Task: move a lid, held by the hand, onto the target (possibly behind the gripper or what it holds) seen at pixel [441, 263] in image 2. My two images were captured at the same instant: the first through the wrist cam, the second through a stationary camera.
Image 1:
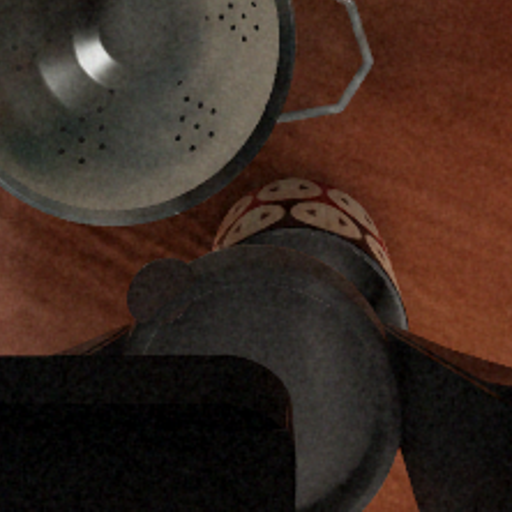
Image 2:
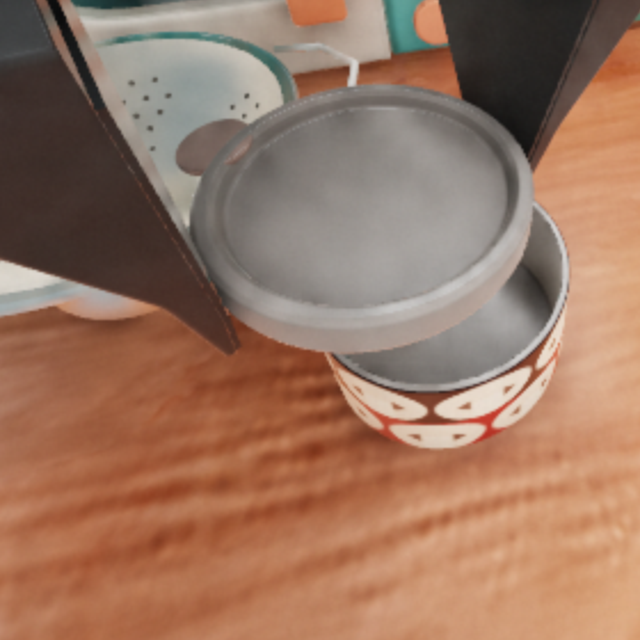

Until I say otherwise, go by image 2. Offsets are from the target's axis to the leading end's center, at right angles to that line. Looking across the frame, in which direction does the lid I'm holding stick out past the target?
To the left.
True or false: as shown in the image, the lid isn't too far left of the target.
False
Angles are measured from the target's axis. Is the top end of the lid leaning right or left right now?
Right
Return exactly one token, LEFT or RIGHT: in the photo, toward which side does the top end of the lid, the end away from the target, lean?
RIGHT
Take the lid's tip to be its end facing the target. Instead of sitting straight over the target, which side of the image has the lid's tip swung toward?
Left
